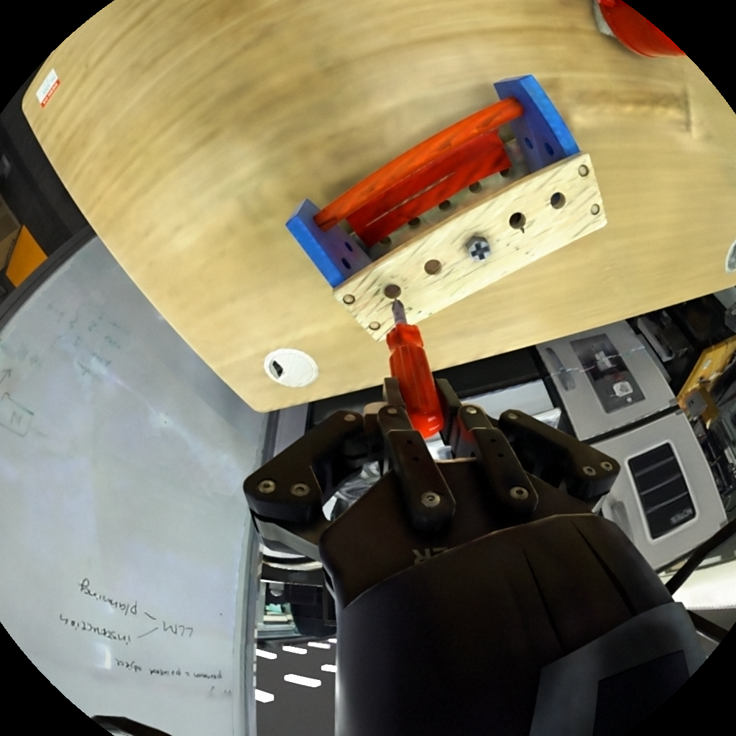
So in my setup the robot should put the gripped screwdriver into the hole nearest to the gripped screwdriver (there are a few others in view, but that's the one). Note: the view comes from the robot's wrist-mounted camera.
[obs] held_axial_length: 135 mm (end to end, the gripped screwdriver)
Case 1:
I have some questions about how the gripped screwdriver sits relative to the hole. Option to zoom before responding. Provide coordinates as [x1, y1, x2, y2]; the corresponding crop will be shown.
[330, 250, 430, 350]
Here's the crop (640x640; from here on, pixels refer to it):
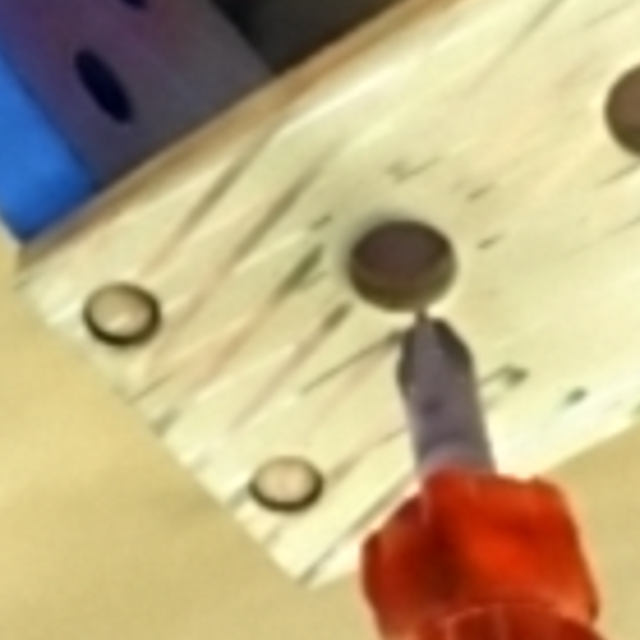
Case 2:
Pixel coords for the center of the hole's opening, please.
[403, 267]
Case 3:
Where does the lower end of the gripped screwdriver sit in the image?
[426, 325]
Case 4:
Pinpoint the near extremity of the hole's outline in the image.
[397, 221]
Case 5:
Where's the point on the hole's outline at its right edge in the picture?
[458, 261]
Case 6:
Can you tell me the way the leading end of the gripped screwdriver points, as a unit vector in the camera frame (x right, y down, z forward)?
[-0.02, -0.64, 0.77]
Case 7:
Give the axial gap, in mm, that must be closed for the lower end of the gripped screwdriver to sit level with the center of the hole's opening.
9 mm
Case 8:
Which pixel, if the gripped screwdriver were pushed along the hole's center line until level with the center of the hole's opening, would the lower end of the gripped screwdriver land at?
[420, 285]
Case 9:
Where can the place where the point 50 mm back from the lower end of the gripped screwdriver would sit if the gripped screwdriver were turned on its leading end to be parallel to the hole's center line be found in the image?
[458, 580]
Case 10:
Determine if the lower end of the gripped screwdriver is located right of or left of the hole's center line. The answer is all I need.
right
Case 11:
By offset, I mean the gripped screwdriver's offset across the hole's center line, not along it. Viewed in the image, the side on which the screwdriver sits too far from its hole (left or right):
Right
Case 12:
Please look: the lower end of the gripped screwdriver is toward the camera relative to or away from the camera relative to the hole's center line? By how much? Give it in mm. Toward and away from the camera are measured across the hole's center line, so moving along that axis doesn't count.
away, 3 mm
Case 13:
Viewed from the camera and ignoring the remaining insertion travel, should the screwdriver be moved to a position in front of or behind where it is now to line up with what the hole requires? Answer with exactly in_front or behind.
in_front
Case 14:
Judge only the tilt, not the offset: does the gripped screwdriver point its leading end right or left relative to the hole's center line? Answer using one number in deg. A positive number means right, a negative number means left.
-2
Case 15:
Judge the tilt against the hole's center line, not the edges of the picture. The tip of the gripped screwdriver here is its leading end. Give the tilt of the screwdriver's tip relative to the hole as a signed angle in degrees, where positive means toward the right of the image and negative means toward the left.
-2°
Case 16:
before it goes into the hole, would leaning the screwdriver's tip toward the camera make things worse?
no
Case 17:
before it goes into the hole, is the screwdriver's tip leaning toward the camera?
no
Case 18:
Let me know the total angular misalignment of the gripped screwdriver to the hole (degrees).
7°
